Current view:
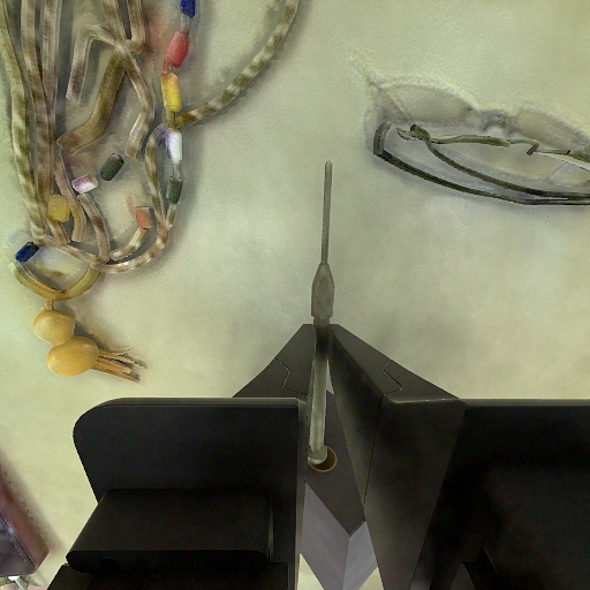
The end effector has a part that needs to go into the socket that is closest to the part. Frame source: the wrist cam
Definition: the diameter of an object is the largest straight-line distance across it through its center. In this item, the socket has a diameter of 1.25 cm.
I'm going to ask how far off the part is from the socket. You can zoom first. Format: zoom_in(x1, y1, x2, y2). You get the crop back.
zoom_in(240, 390, 360, 510)
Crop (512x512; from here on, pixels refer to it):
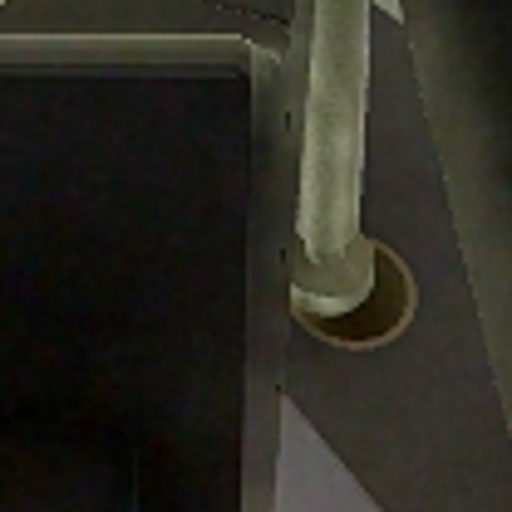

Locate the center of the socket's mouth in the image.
(349, 287)

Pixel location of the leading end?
(323, 282)

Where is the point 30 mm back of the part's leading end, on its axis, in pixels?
(333, 55)

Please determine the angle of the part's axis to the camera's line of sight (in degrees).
41 deg

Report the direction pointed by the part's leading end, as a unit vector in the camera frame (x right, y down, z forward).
[-0.01, 0.95, 0.32]

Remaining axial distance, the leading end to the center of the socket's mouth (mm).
2.1 mm

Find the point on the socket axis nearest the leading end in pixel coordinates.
(350, 273)

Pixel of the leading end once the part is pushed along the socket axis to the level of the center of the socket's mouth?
(322, 296)

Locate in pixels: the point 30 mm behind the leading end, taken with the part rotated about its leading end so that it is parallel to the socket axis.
(337, 55)

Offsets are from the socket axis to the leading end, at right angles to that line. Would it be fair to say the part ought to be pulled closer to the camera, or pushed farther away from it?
pushed

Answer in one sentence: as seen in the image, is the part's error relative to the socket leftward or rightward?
Its error is leftward.

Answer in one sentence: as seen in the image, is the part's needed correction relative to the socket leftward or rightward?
Its needed correction is rightward.
